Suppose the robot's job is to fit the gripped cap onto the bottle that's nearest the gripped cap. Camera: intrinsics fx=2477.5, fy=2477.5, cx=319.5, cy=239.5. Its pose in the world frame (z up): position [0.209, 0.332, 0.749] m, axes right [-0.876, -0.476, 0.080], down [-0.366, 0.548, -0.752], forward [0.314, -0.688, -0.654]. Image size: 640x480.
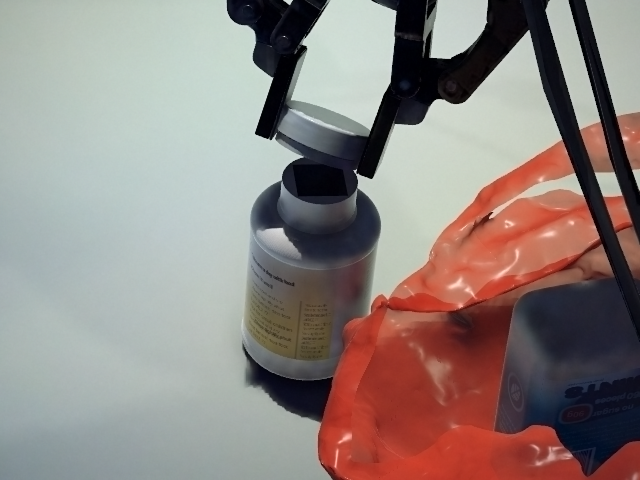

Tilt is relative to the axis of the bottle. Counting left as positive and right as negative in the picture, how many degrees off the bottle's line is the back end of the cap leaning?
-15°
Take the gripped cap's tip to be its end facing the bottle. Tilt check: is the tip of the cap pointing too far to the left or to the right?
left
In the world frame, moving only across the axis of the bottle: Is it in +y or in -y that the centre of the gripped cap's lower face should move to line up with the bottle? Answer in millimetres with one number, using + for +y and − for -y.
-2
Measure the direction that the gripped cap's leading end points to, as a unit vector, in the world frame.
[0.04, 0.52, -0.86]
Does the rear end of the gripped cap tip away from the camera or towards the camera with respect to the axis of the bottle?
Away
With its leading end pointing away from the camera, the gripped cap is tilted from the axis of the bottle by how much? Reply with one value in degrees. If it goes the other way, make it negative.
-28
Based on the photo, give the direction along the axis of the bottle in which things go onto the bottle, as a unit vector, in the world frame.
[0.00, 0.00, -1.00]
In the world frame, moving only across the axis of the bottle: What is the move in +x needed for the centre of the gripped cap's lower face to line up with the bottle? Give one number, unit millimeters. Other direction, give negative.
-2
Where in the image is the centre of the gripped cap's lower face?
(316, 153)
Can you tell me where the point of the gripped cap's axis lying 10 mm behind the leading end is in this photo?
(324, 130)
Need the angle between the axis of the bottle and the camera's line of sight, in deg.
51
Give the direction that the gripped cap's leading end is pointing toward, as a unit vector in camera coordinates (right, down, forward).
[-0.35, 0.91, 0.22]
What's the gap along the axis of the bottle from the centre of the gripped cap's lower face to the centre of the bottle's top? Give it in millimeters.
15 mm
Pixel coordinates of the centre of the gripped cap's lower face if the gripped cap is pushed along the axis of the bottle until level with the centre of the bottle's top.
(313, 180)
